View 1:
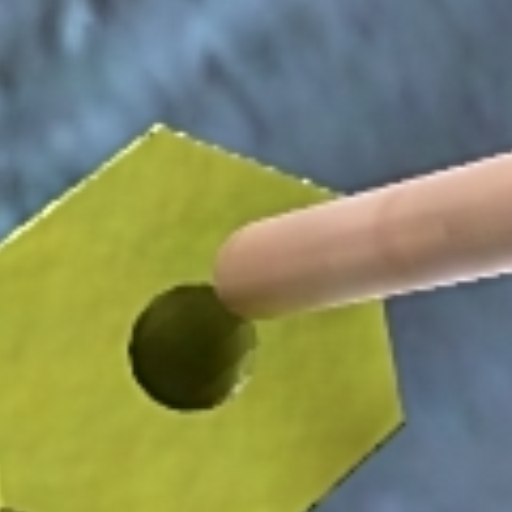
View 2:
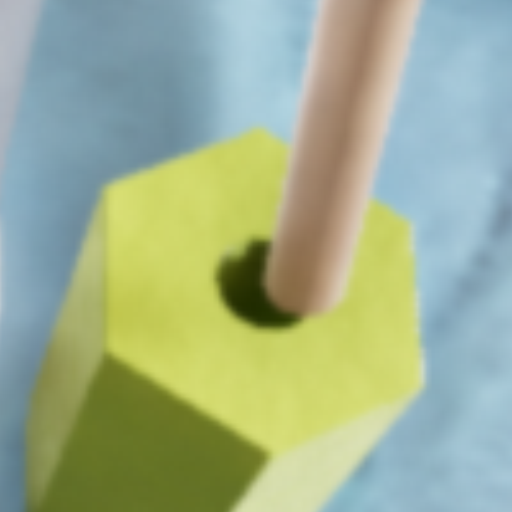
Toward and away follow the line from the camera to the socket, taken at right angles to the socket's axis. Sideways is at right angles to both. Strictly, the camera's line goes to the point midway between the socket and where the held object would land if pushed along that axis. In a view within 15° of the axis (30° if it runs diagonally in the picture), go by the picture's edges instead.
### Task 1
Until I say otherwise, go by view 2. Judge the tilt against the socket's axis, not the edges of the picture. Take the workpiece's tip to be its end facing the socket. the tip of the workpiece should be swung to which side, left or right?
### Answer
left

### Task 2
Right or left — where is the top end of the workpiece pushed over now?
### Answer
It is pushed over to the left.

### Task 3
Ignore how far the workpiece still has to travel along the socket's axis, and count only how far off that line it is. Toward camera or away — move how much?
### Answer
3.0 mm away from the camera.

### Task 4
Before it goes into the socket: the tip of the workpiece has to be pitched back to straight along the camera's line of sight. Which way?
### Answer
Away from the lens

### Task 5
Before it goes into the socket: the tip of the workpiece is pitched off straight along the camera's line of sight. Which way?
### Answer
Toward the lens

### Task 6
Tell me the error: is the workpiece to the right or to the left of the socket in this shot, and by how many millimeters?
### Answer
To the right, 3.0 millimeters
